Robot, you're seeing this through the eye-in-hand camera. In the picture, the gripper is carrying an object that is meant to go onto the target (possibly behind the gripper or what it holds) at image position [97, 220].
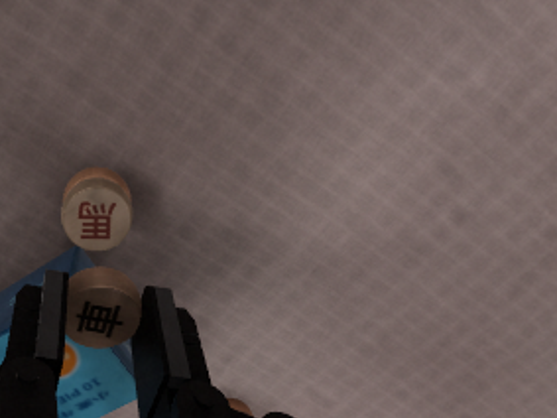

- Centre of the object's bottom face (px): x=99, y=297
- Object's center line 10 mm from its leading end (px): x=99, y=318
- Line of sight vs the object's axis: 38°
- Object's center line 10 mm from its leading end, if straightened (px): x=99, y=315
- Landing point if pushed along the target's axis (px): x=97, y=254

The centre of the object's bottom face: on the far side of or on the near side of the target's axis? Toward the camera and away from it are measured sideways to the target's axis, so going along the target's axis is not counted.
Far side

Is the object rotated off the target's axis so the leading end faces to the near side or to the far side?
Near side

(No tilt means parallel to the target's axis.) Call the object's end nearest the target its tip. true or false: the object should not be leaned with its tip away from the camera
false
